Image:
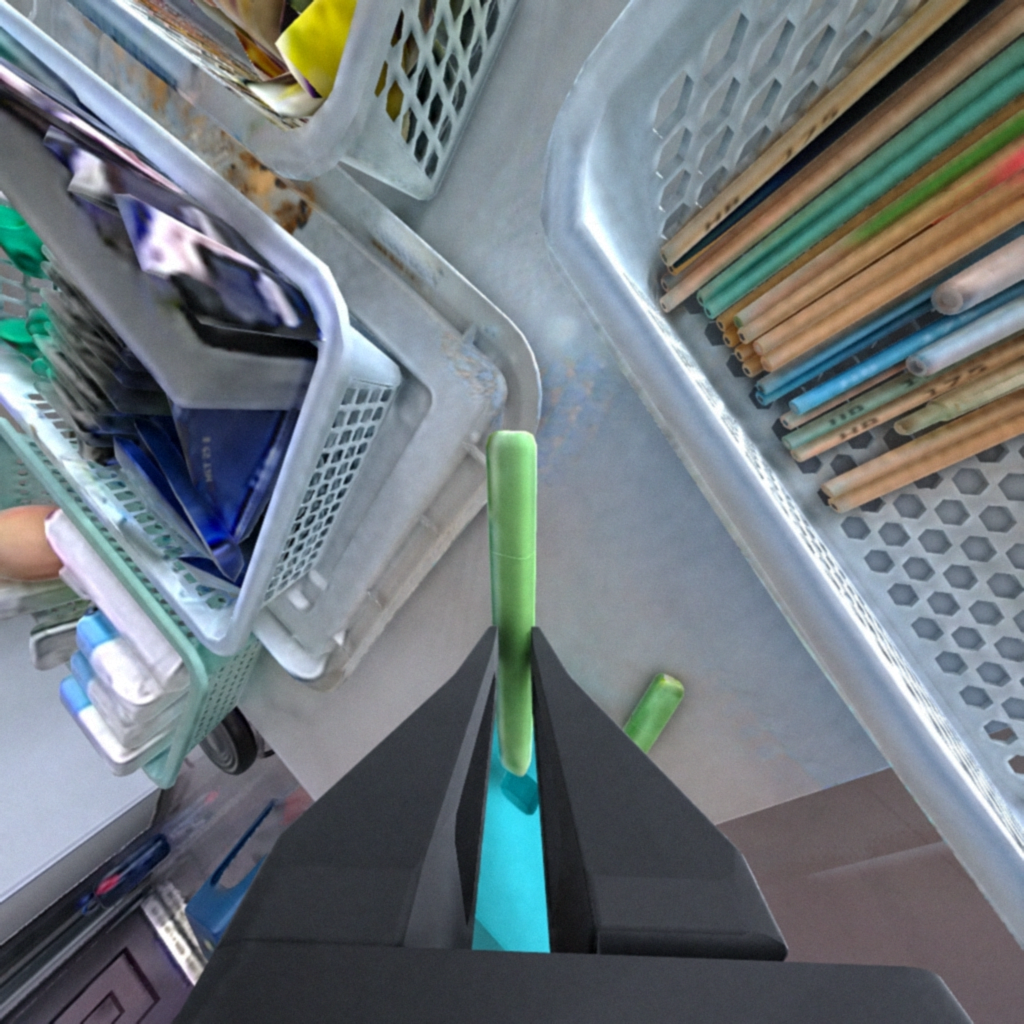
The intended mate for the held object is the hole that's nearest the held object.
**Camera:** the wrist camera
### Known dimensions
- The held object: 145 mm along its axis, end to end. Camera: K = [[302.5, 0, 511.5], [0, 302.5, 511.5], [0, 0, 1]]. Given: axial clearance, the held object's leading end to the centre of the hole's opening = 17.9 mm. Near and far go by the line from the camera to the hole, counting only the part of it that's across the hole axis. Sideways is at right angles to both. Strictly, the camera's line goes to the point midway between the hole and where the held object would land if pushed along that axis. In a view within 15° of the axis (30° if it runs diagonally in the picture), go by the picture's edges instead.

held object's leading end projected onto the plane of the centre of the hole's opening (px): (503, 788)
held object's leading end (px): (514, 764)
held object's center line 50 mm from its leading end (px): (513, 680)
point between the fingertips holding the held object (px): (514, 639)
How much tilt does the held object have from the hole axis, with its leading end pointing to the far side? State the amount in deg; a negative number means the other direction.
+8.4
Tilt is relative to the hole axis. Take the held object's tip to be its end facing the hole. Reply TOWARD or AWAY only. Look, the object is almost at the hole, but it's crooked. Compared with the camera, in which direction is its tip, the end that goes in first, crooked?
AWAY
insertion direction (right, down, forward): [-0.28, 0.90, 0.32]
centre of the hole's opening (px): (520, 789)
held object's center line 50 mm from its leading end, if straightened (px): (550, 683)
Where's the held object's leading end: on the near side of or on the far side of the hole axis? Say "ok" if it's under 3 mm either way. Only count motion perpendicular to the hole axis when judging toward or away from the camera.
near side
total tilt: 17.1 degrees
